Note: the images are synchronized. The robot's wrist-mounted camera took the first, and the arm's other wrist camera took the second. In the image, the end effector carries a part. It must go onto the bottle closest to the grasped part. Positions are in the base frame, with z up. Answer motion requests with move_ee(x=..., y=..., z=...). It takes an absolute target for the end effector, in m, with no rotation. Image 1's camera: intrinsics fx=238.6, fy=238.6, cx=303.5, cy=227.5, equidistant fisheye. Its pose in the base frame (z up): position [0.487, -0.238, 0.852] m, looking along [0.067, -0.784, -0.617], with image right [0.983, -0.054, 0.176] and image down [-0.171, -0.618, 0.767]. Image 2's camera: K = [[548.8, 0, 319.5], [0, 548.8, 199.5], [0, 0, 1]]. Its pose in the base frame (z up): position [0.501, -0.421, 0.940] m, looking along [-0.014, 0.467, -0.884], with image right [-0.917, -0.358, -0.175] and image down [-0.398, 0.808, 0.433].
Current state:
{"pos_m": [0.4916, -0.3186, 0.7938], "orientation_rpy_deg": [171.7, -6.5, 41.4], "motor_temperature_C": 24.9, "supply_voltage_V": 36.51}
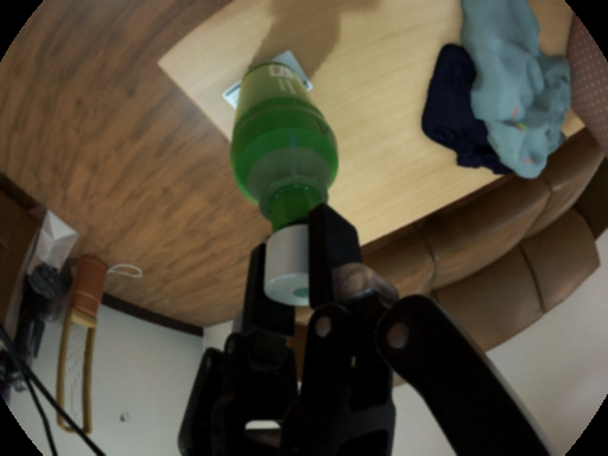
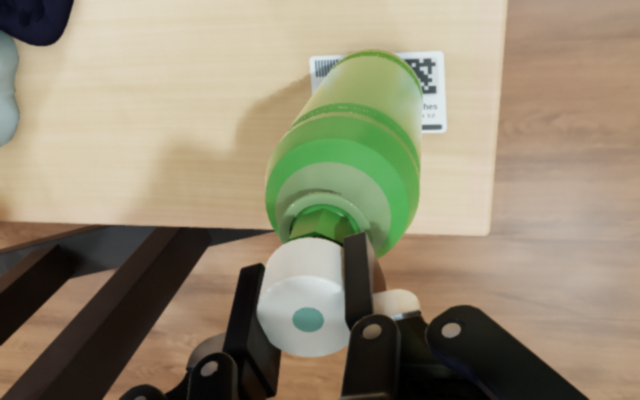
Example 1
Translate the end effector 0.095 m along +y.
move_ee(x=0.4916, y=-0.2236, z=0.7938)
